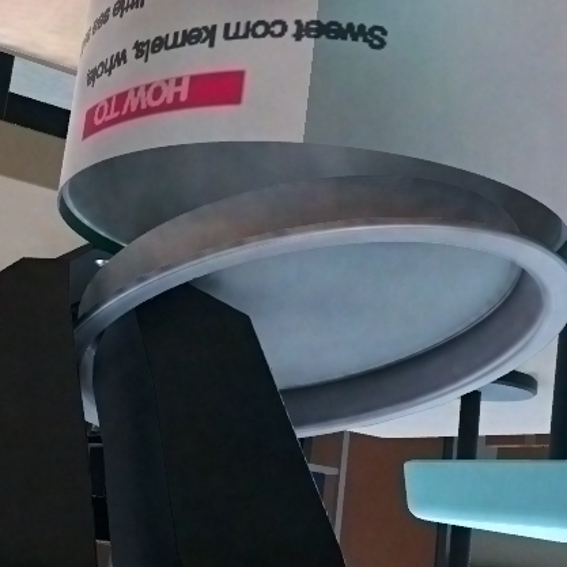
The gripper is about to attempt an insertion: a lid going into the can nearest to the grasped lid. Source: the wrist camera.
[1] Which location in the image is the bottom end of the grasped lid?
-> x=292, y=297

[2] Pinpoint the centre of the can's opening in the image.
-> x=303, y=225

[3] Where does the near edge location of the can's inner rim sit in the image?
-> x=314, y=129

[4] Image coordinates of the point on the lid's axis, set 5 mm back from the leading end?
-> x=299, y=332

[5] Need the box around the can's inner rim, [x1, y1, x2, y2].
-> [70, 129, 557, 288]

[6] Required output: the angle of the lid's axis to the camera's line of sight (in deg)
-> 65°

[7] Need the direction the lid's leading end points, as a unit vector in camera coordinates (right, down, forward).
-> [-0.09, -0.90, 0.42]

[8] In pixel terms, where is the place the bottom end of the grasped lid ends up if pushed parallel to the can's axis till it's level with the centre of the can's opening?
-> x=300, y=225

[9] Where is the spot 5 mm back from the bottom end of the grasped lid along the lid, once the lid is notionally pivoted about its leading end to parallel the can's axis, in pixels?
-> x=288, y=335

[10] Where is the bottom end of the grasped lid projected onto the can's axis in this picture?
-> x=295, y=298

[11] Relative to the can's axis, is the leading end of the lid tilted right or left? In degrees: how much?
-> left, 15°

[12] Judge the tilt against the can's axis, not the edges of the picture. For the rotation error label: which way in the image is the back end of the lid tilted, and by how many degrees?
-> Right, 15°

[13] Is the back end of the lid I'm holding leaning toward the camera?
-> Yes.

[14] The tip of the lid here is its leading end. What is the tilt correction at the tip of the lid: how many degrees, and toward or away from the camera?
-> 12° toward the camera
